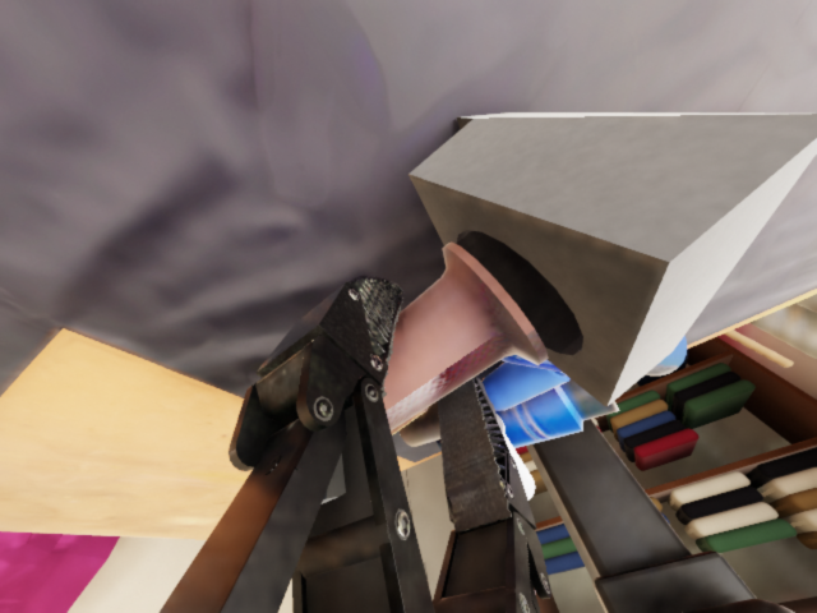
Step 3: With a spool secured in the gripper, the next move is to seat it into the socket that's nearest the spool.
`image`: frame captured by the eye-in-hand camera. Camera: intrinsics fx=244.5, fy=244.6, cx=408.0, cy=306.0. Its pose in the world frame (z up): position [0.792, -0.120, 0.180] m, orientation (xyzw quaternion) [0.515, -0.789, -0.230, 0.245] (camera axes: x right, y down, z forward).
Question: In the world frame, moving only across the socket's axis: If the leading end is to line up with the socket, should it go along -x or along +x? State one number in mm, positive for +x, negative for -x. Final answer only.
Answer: 4.6
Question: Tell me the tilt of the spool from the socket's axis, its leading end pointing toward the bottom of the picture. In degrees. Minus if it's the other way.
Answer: 4
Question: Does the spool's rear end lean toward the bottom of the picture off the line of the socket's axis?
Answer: no
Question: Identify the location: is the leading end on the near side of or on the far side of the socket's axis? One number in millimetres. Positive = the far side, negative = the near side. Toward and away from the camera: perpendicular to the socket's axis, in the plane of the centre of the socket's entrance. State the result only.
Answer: 8.4
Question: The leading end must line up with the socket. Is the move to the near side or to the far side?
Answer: near side
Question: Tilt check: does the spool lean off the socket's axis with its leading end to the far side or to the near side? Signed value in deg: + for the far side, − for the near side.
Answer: -6
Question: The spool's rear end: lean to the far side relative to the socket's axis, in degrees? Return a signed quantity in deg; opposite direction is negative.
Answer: 6
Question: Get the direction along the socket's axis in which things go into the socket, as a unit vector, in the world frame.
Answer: [0.19, -0.94, -0.28]
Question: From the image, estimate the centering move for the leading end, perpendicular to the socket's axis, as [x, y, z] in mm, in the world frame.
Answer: [4.6, -1.3, 7.5]
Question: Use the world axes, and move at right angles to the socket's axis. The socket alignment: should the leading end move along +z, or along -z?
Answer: +z
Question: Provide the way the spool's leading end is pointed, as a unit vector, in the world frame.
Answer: [0.23, -0.96, -0.17]
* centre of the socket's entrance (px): (508, 293)
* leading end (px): (492, 300)
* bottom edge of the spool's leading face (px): (542, 360)
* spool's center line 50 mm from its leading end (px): (419, 354)
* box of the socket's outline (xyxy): [456, 230, 583, 354]
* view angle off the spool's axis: 81°
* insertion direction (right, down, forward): [0.76, -0.65, 0.00]
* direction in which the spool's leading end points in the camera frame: [0.78, -0.61, -0.12]
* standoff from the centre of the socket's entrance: 5.9 mm
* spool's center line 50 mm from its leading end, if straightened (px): (422, 359)
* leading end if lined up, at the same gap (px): (499, 301)
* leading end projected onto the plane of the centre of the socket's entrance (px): (500, 293)
